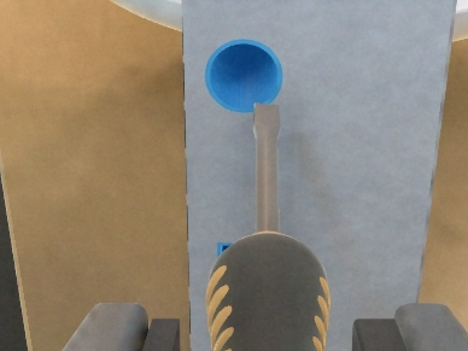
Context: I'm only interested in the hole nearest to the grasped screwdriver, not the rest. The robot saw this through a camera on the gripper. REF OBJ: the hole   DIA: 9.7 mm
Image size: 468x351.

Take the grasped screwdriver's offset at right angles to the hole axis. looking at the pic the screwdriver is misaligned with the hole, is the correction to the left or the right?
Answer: to the left
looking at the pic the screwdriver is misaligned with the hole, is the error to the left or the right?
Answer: to the right
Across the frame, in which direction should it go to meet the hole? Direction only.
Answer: left
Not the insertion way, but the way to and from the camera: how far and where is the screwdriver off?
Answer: 3 mm too close to the camera
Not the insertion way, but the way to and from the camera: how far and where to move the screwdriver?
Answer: 3 mm farther from the camera
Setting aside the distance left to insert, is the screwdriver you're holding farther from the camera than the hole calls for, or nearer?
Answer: Nearer
